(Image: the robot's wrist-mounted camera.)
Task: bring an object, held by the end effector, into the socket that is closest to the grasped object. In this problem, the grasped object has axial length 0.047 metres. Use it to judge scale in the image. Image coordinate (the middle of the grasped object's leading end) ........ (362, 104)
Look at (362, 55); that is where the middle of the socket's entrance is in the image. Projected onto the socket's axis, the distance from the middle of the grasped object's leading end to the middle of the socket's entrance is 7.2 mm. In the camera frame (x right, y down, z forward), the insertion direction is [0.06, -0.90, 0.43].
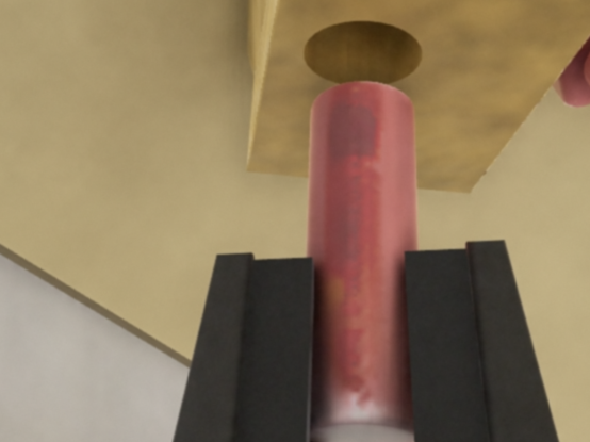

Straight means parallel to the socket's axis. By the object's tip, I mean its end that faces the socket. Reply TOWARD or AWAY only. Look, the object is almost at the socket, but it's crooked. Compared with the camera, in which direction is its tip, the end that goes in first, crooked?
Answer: AWAY
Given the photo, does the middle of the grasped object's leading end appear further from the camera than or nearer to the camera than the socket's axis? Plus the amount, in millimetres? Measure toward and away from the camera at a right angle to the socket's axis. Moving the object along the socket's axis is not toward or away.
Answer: Further, 2 mm
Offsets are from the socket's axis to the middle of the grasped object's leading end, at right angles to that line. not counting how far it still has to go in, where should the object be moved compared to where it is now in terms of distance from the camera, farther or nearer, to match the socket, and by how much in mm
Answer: nearer, 2 mm
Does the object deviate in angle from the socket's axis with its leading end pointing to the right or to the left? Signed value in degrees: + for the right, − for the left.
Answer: -1
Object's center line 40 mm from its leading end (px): (362, 378)
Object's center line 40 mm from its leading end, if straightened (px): (356, 384)
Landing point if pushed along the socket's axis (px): (363, 61)
